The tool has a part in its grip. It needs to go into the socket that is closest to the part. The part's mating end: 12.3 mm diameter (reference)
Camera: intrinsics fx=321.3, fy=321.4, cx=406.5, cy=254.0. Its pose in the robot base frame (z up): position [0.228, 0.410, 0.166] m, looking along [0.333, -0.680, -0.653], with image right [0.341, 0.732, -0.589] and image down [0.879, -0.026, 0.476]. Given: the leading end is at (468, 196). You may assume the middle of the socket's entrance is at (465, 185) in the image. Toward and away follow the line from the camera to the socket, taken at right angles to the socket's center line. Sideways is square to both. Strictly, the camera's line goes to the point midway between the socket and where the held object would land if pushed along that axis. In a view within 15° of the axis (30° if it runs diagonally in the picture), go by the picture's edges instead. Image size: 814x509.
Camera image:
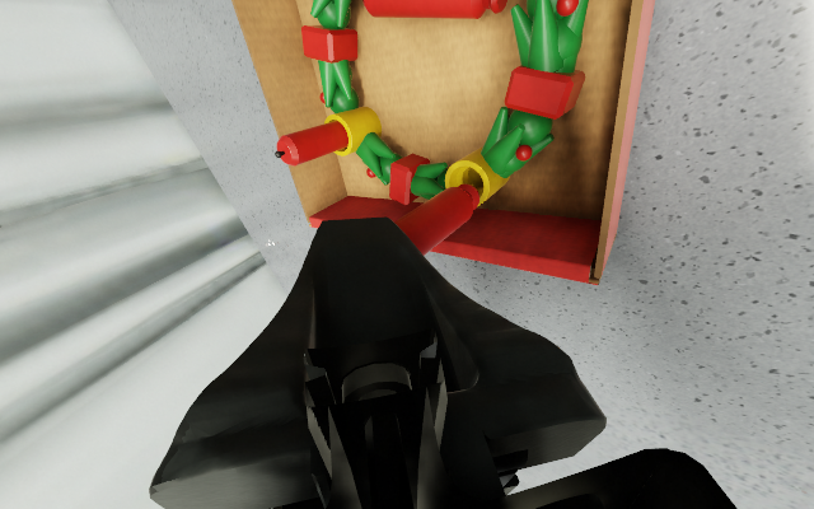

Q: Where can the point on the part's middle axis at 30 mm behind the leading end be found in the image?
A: (428, 225)
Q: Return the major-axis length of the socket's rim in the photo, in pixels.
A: 38 px
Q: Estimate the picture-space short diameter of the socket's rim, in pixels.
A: 33 px
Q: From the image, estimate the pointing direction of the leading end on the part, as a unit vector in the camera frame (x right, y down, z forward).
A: [0.63, -0.48, 0.61]
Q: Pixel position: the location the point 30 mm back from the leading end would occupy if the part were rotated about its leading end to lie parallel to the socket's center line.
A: (432, 224)
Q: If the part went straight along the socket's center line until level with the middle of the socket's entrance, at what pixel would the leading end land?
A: (483, 184)
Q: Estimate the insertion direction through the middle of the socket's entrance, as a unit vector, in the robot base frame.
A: [0.00, 0.00, -1.00]
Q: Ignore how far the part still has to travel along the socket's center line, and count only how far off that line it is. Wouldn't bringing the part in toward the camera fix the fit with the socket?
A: No
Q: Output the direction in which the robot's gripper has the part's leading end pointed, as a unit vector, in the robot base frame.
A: [0.00, 0.06, -1.00]
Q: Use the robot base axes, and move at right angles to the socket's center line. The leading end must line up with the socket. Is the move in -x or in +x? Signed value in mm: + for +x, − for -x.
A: -1.5
